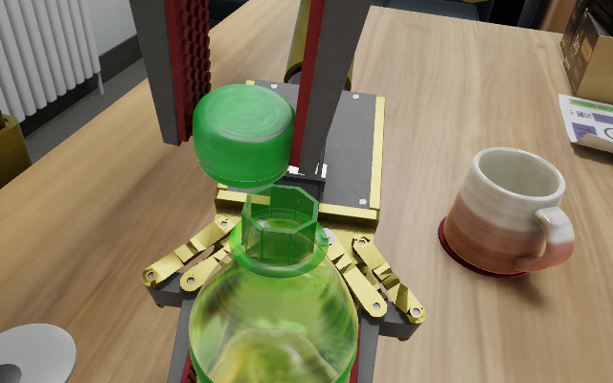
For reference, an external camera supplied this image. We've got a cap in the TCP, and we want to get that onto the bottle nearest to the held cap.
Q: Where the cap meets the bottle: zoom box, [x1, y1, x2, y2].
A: [100, 30, 380, 310]
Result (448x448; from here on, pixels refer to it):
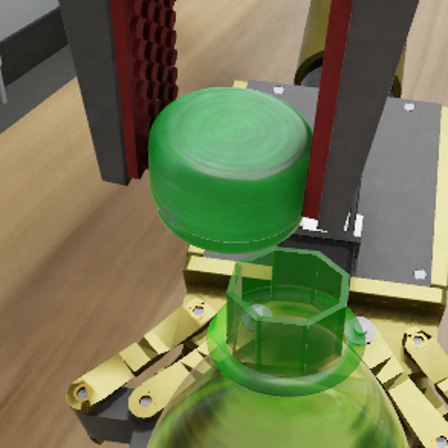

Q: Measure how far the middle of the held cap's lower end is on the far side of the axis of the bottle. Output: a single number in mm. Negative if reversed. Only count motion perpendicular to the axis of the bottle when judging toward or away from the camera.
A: 8.5

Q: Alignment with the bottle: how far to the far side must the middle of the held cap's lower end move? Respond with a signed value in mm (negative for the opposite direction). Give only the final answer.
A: -8.5

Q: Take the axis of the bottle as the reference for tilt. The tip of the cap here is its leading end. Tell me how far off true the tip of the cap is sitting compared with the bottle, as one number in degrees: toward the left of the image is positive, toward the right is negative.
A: 3.1°

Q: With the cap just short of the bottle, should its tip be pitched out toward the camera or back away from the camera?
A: Out toward the camera
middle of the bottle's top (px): (289, 283)
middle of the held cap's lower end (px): (231, 201)
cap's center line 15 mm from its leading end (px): (234, 139)
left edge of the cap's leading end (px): (155, 196)
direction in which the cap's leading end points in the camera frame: [-0.14, 0.68, 0.72]
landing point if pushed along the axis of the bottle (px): (231, 255)
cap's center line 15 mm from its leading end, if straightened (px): (230, 131)
